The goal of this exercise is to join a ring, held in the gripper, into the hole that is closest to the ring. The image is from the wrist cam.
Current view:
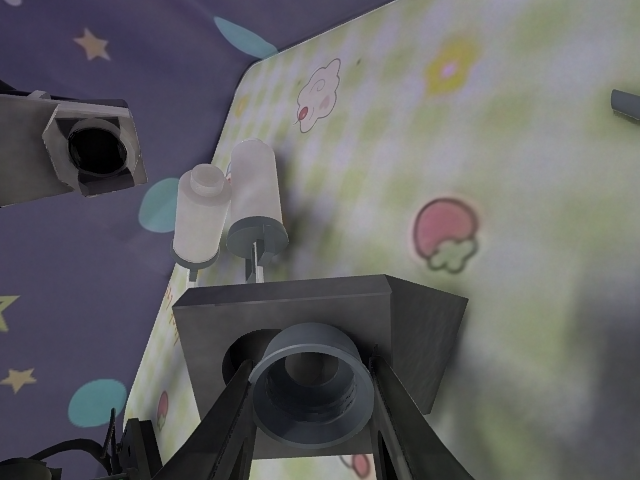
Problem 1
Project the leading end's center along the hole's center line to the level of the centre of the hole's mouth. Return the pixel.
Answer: (312, 360)
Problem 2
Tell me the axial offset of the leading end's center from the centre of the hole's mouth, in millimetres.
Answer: 1.3 mm
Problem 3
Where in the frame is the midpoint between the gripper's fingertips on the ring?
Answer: (313, 370)
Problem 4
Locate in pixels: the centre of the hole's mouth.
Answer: (273, 373)
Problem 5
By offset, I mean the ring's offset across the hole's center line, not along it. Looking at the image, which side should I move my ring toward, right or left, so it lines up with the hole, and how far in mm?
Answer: Left, 11.9 mm
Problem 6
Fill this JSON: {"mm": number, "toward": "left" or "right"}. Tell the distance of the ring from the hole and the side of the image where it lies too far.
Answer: {"mm": 11.9, "toward": "right"}
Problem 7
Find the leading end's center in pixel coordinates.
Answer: (311, 363)
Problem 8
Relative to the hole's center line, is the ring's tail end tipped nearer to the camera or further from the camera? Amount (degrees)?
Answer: 0°
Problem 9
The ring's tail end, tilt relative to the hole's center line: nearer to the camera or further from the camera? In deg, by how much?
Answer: 0°
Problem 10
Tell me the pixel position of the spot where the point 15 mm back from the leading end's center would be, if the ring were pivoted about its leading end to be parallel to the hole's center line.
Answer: (310, 400)
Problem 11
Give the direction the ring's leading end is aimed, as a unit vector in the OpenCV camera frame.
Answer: [0.00, -0.30, 0.95]
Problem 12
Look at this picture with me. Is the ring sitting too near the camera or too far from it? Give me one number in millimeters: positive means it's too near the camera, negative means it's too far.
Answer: +7.0 mm
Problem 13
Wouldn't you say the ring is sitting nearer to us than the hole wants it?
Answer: Yes
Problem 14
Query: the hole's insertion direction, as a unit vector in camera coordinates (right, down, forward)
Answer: [0.01, -0.31, 0.95]
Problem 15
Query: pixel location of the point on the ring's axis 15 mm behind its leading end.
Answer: (310, 399)
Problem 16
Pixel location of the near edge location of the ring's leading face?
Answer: (318, 321)
